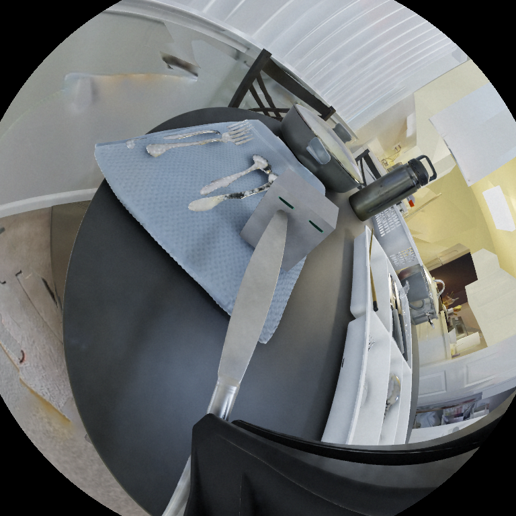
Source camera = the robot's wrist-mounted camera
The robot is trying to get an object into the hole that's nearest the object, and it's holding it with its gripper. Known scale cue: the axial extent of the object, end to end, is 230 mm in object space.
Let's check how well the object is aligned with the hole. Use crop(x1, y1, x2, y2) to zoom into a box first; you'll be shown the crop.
crop(230, 170, 330, 270)
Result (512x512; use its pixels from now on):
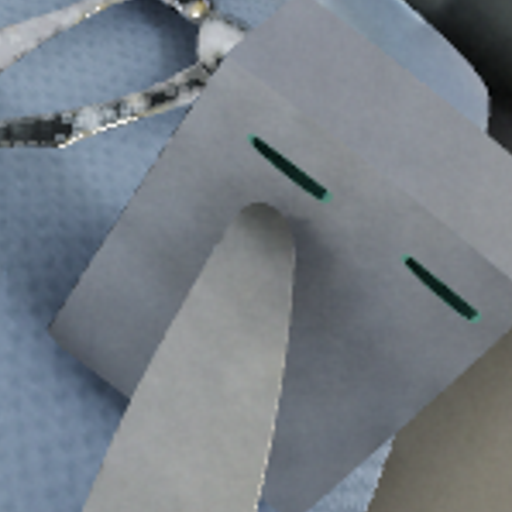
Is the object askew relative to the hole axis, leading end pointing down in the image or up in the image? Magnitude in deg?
up, 9 deg
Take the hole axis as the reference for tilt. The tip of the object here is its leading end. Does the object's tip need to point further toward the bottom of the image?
Yes
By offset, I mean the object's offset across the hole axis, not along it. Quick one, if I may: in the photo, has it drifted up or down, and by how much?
Down, 5.3 mm
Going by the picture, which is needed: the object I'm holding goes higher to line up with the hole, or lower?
higher
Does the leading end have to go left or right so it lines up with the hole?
right
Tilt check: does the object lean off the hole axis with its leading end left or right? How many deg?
left, 8 deg
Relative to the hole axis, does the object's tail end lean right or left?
right
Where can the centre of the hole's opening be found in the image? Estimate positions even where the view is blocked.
(288, 168)
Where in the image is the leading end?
(271, 207)
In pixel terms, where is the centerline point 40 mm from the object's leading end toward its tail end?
(209, 409)
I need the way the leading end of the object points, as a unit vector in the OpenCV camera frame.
[0.26, -0.73, 0.63]
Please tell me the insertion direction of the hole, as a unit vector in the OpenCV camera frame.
[0.40, -0.60, 0.70]
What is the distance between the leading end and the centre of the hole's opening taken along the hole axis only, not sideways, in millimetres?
2.6 mm
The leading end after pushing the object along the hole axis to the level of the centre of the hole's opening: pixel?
(277, 200)
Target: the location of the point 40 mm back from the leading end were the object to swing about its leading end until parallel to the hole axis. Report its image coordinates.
(160, 358)
